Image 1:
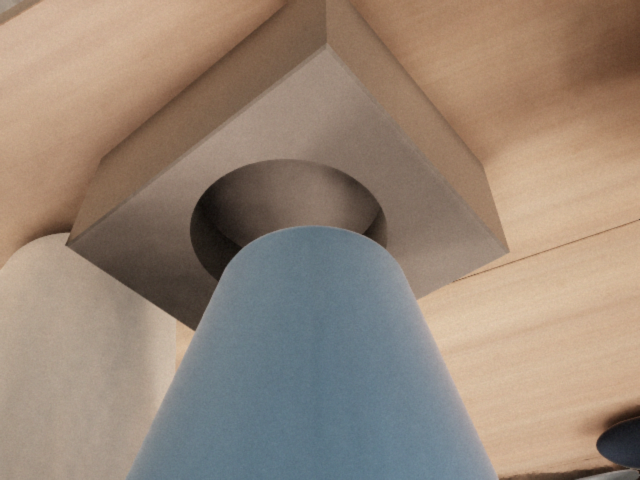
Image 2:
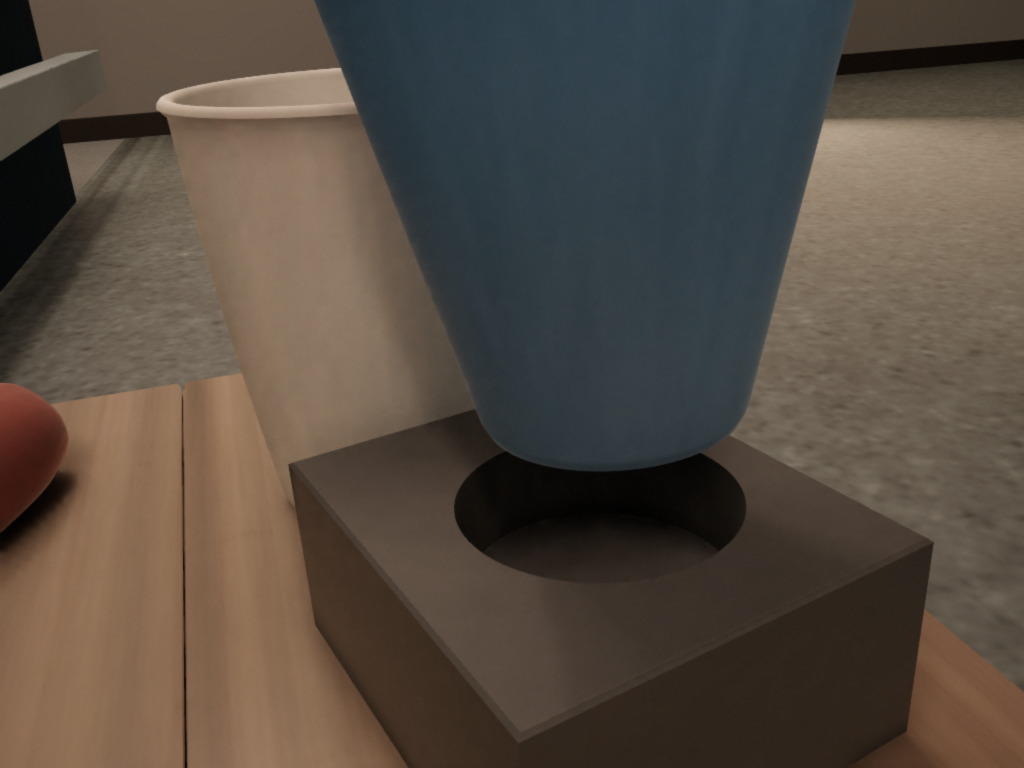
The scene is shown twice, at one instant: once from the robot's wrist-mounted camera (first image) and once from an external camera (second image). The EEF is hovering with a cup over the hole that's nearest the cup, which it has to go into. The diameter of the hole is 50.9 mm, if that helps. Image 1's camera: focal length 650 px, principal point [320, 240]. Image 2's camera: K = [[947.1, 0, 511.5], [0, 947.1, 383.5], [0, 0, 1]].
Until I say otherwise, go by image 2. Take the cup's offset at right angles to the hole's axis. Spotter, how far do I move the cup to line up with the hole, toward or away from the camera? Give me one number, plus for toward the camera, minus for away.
-6.6 mm
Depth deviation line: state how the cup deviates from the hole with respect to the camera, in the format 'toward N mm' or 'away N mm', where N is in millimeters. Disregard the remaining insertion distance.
toward 6.6 mm
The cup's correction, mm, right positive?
-2.7 mm
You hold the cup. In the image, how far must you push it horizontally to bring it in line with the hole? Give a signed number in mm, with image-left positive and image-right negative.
+2.7 mm
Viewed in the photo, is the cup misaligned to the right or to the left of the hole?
Right
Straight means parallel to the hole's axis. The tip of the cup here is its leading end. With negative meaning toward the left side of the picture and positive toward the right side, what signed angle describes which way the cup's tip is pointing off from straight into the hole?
+3°
